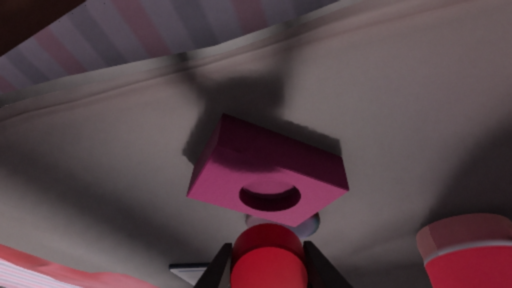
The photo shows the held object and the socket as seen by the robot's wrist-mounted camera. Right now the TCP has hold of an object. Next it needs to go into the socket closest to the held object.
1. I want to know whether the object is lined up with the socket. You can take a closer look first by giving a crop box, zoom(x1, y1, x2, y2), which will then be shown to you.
zoom(130, 58, 360, 288)
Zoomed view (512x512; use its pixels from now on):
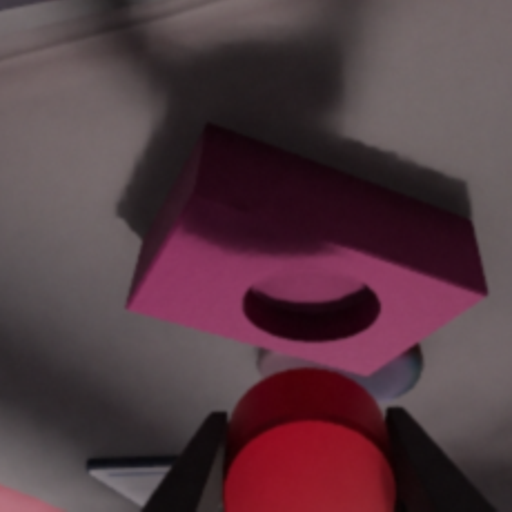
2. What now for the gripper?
Tilt the object's back end 3° left and 34° away from the camera, pivoting on its leading end. Move the object 6.2 mm away from the camera. Then push it straight in.
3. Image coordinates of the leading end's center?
x=306, y=439
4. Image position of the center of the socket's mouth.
x=310, y=309
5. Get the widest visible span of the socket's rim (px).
139 px
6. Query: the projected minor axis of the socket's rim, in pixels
72 px
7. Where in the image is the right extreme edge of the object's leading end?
x=387, y=440
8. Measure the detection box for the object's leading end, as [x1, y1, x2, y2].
[227, 367, 386, 506]
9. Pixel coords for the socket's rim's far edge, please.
x=310, y=342
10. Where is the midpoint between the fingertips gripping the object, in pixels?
x=307, y=435
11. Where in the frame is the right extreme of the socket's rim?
x=380, y=311
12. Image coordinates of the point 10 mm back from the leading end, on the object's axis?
x=309, y=478
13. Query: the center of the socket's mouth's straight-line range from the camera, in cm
13.7 cm
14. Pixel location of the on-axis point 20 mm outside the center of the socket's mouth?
x=309, y=393
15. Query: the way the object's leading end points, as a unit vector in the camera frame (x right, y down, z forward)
[0.01, -0.24, 0.97]
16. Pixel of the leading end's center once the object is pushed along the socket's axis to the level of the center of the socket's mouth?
x=309, y=294
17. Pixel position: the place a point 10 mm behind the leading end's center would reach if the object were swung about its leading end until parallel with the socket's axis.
x=305, y=498
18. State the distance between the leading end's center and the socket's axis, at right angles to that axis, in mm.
6.2 mm
